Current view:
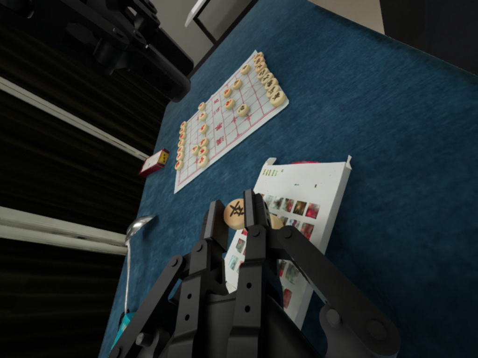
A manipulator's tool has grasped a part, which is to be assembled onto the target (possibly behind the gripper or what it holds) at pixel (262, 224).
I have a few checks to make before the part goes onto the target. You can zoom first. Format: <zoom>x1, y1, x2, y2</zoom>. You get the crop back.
<zoom>200, 170, 300, 270</zoom>
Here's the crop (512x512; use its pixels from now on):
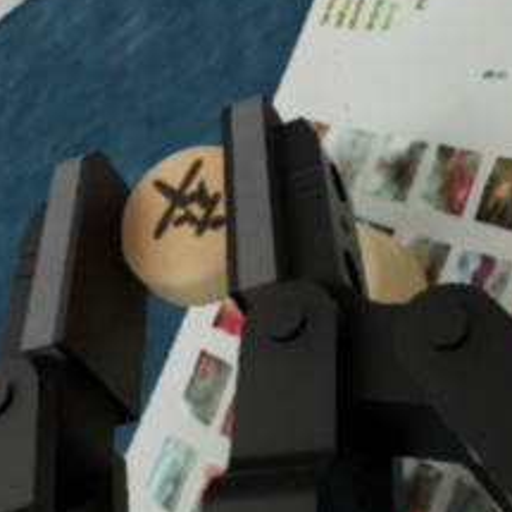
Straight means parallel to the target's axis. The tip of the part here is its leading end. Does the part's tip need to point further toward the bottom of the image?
No
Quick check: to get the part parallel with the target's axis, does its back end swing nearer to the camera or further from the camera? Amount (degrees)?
further, 8°
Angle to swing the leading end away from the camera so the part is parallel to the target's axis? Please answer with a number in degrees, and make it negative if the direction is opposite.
-8
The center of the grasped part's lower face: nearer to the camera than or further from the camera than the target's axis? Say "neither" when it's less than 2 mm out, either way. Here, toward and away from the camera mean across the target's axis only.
neither
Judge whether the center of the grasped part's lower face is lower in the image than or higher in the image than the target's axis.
lower
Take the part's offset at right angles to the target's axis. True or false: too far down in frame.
True
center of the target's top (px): (318, 276)
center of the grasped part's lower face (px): (211, 238)
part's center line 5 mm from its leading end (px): (198, 223)
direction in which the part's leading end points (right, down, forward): [0.43, 0.62, 0.66]
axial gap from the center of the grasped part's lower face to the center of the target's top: 29 mm
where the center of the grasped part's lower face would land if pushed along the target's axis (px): (313, 285)
